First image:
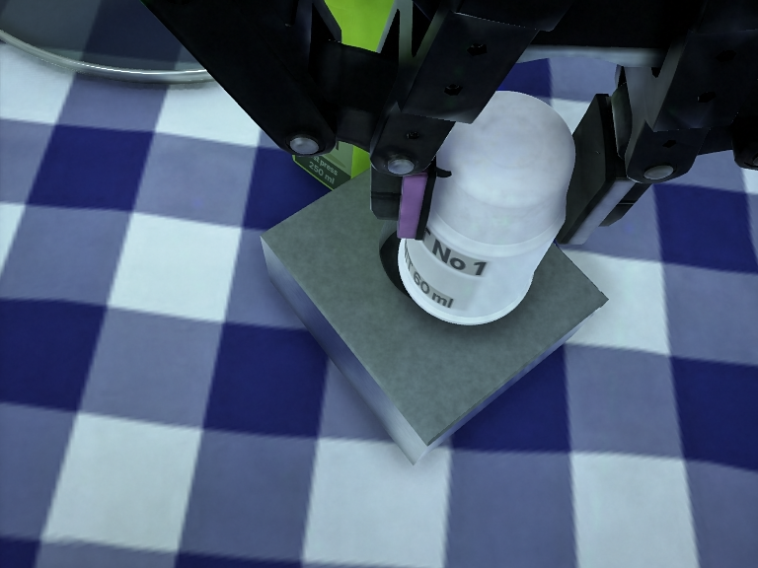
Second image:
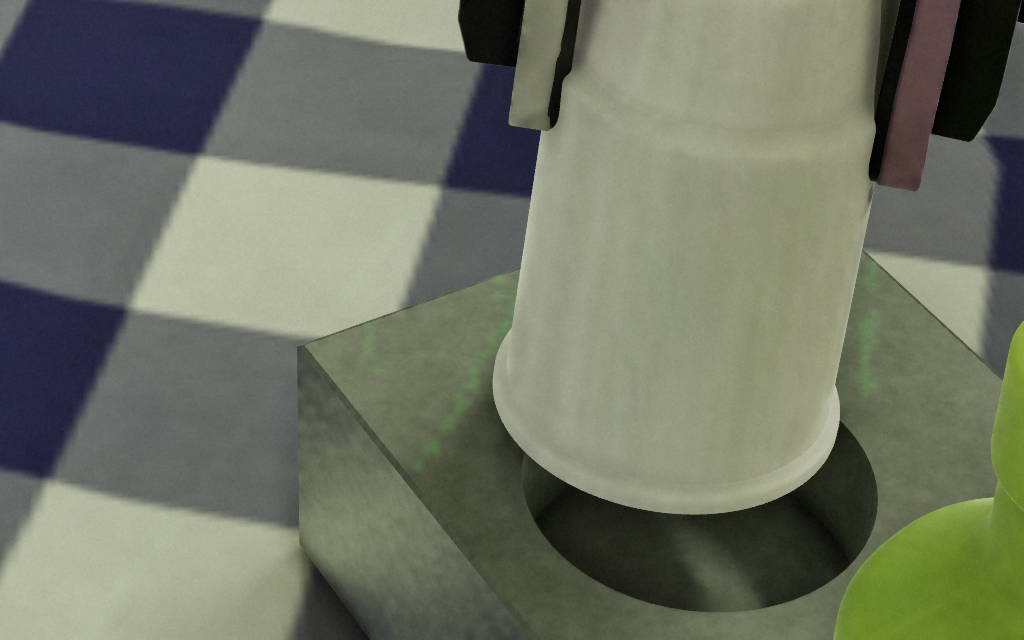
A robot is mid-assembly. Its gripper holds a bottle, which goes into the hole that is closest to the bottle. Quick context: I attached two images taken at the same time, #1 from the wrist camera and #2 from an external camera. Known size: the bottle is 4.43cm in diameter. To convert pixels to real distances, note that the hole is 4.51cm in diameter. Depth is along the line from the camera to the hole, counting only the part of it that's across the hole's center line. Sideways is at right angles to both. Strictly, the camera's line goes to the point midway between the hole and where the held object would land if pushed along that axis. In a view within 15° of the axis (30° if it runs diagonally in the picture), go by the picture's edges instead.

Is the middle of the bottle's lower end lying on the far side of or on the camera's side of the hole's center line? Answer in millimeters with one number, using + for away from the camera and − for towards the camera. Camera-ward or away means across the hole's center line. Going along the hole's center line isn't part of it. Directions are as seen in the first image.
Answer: -5.2

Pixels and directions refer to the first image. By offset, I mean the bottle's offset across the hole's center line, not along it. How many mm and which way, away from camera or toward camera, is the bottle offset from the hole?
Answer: 5.2 mm toward the camera.

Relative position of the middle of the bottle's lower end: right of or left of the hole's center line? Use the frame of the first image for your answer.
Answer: Right

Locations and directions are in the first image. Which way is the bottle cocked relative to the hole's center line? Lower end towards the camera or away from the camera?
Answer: Away

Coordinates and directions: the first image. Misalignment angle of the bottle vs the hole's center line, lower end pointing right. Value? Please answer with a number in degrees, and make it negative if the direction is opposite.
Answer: +1
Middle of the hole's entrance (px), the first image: [444, 248]
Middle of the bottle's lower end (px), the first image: [465, 260]
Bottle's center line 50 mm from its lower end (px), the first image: [494, 185]
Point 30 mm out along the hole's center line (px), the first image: [460, 201]
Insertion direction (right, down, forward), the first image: [-0.06, 0.41, 0.91]
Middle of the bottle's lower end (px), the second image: [664, 400]
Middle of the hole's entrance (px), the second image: [699, 480]
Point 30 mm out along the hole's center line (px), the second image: [723, 300]
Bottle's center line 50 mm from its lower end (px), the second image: [723, 65]
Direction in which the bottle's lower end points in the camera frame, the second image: [-0.10, 0.79, 0.60]
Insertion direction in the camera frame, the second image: [-0.05, 0.76, 0.65]
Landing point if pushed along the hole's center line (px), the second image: [660, 434]
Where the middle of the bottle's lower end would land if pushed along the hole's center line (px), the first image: [462, 268]

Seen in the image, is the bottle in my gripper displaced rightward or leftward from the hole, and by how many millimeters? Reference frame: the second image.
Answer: Leftward, 5.6 mm

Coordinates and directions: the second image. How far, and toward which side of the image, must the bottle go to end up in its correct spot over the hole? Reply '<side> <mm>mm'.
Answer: right 5.6mm

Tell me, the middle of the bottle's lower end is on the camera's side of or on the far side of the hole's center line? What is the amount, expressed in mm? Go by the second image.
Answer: Far side, 7.5 mm
